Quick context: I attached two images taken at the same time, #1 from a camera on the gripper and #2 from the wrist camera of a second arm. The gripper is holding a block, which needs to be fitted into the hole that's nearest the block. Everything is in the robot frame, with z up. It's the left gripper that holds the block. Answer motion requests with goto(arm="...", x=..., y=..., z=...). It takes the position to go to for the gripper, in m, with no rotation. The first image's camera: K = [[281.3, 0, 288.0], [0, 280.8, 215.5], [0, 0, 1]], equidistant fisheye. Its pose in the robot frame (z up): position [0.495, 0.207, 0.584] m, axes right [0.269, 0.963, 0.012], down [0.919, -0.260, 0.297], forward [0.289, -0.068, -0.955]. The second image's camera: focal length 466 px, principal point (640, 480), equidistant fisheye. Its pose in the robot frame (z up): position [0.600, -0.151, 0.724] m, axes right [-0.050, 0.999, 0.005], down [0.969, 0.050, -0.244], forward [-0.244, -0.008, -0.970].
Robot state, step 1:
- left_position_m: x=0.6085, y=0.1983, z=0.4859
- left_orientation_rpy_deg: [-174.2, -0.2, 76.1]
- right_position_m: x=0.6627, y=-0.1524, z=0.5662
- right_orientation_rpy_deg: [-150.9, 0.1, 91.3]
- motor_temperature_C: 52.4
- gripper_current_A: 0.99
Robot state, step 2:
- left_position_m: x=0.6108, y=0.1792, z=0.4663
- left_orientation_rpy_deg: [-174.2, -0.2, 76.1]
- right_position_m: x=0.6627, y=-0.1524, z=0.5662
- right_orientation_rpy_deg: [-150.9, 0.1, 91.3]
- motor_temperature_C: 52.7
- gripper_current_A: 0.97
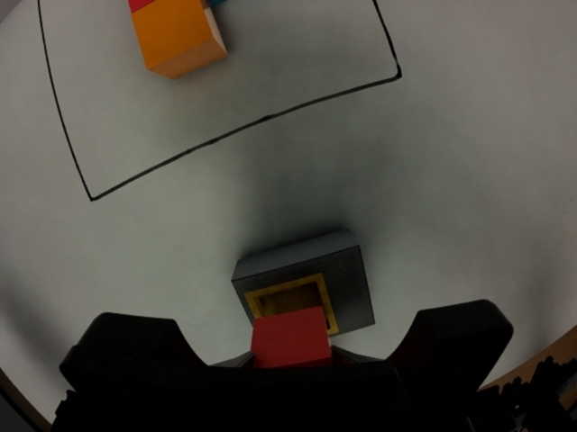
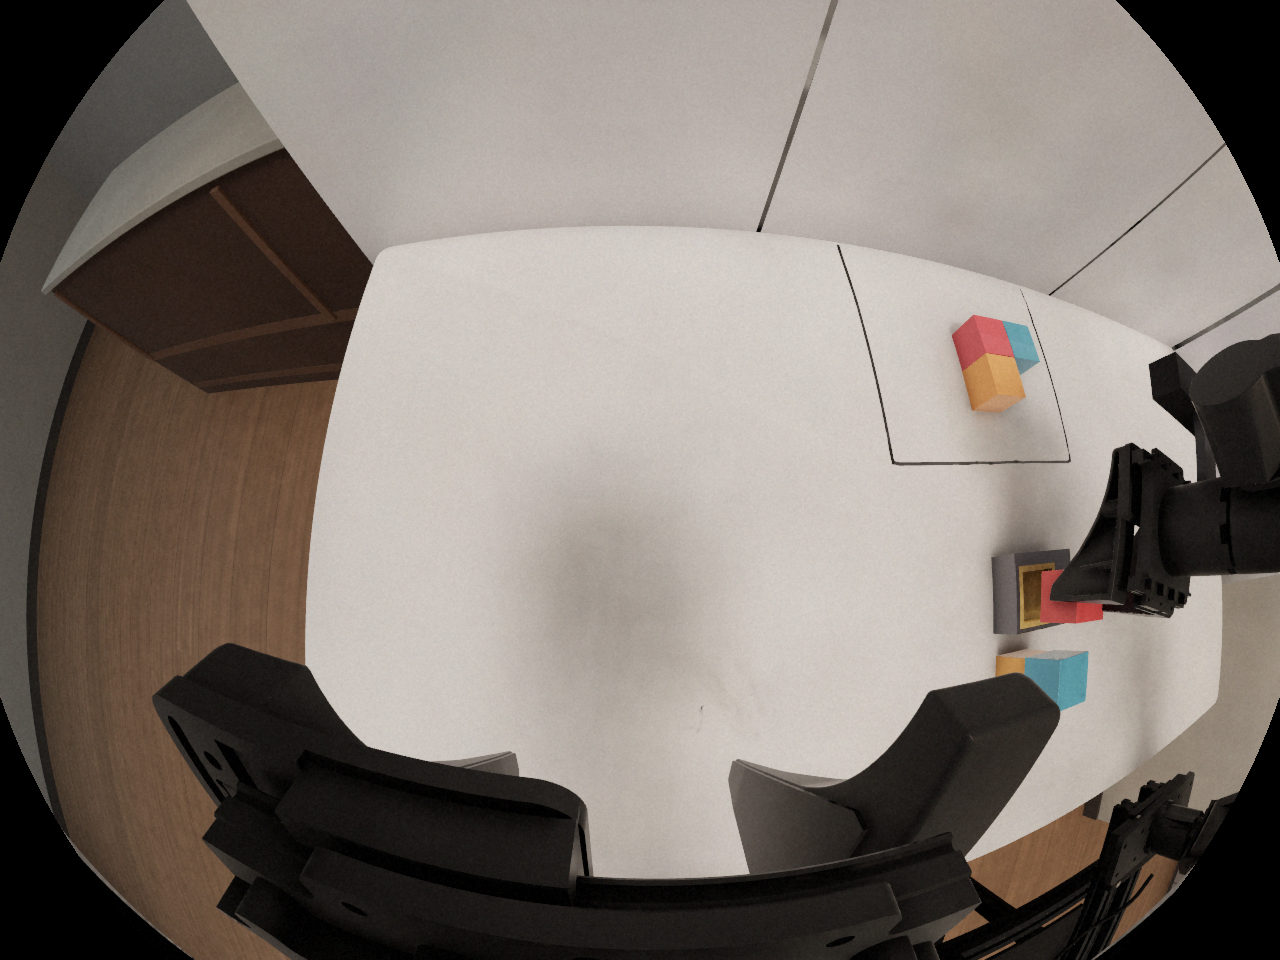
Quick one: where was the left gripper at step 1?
x=0.6085, y=0.1983, z=0.4859

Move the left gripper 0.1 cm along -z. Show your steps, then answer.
Now at x=0.6108, y=0.1792, z=0.4663
Move by x=0.0000, y=0.0000, z=-0.0010
x: 0.6108 + 0.0000 = 0.6108
y: 0.1792 + 0.0000 = 0.1792
z: 0.4663 - 0.0010 = 0.4653
=> goto(arm="left", x=0.6108, y=0.1792, z=0.4653)
